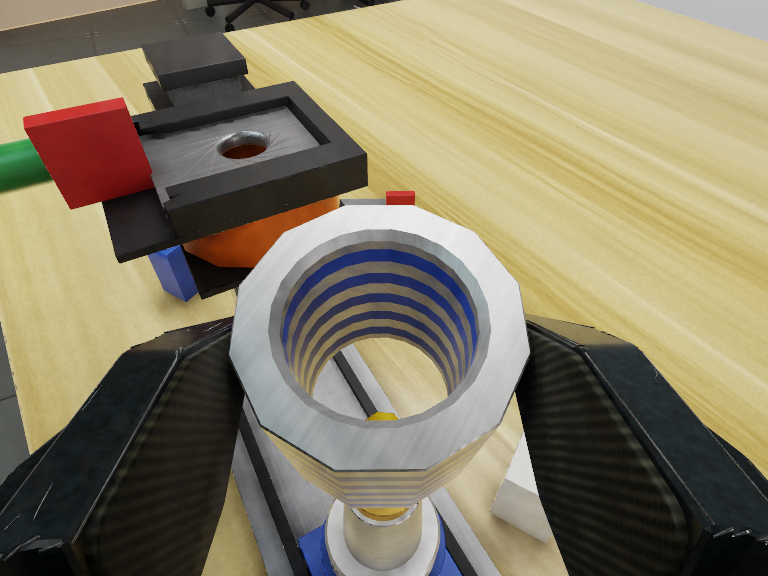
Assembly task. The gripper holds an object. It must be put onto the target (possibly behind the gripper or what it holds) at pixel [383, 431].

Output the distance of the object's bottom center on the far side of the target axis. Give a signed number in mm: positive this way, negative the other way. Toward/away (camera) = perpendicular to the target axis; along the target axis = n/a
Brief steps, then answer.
Bottom at [380, 401], target at [383, 431]
Gap along the axis ≈ 18.4 mm
Pushed straight on, it lands at [380, 437]
Its miss has a component of 6.6 px toward the camera
Scale that way ≈ 3.52 px/mm
Offset = 6.6 / 3.52 = 1.9 mm
=> -1.9
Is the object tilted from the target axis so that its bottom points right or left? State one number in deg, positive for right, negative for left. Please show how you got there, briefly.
Bottom at [380, 401]
30 mm back along its center line: [379, 352]
If it were straight, that would be at [380, 320]
The difference has a component of 0.1 px right
At about 5.36 px/mm, that's 0.1 / 5.36 = 0.0 mm
Its back end leans asin(0.0 / 30) = 0° that way
=> 0
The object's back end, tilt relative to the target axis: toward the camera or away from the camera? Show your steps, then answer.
If it were straight, the object would be seen about 30° from end-on
It's seen about 17° from end-on
Its back end leans 30 - 17 = 13° toward the camera, so its bottom points away from the camera
=> Toward
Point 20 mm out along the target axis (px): [383, 391]
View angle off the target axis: 27 degrees
